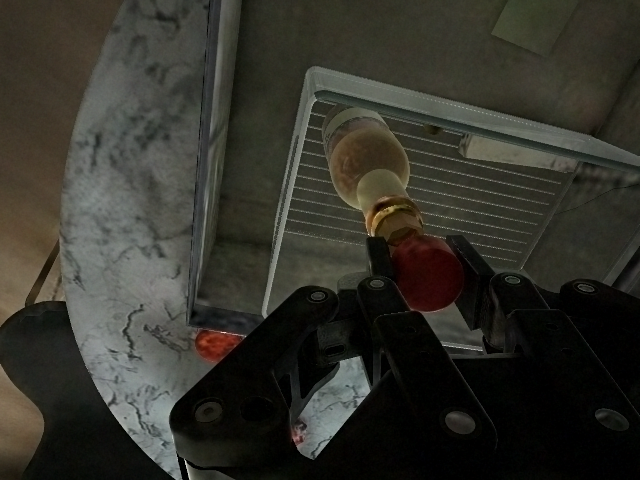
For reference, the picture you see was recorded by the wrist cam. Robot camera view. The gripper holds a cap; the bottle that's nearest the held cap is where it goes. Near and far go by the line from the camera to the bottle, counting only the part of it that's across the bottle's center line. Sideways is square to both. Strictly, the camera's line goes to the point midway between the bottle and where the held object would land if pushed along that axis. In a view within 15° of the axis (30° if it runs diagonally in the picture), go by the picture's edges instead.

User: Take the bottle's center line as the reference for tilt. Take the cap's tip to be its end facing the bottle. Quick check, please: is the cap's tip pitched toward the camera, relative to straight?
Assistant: No
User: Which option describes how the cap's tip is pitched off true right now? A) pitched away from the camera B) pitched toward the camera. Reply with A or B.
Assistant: A
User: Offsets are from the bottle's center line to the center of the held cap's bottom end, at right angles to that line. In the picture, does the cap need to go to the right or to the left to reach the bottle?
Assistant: It needs to go to the left.
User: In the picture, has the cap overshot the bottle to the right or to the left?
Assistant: It has overshot to the right.
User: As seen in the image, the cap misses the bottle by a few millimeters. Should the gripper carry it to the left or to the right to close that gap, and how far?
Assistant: To the left, 2.2 mm
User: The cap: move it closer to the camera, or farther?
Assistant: Farther
